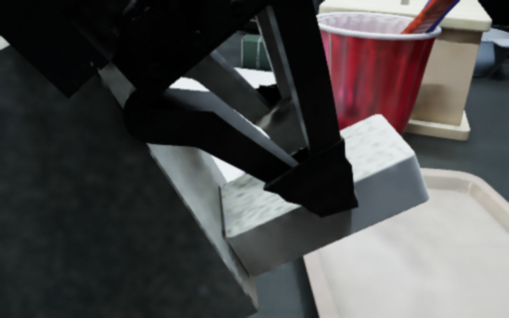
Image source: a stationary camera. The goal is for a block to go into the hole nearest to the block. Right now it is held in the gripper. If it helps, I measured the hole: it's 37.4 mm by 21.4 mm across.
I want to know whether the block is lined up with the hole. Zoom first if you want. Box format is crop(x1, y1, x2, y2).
crop(190, 58, 450, 318)
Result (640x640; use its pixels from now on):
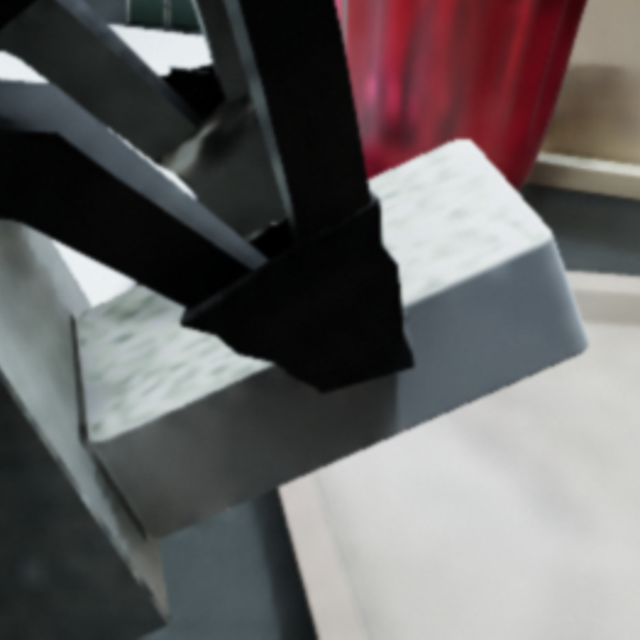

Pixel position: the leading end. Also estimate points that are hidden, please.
[109, 423]

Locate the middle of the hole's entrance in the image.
[106, 420]

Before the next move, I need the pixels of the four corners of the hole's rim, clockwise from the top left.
[70, 311], [128, 403], [147, 544], [79, 442]

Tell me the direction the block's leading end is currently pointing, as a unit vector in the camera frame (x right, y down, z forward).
[-0.90, 0.43, 0.11]

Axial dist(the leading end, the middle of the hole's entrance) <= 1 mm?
yes

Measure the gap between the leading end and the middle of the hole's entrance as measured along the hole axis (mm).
0.4 mm

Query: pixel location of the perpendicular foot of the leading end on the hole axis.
[108, 419]

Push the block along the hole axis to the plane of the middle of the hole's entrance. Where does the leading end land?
[107, 424]

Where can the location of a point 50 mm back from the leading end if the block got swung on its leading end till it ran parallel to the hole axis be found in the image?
[399, 286]

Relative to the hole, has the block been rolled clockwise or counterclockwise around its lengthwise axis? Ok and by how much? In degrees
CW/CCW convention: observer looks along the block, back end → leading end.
counterclockwise, 2 deg

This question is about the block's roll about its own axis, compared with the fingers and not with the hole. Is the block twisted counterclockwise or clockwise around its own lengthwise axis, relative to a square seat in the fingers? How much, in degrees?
counterclockwise, 2 deg

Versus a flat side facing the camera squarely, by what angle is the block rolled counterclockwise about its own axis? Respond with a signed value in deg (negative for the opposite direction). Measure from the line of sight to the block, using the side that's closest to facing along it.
35

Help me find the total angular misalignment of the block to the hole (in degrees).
1 deg
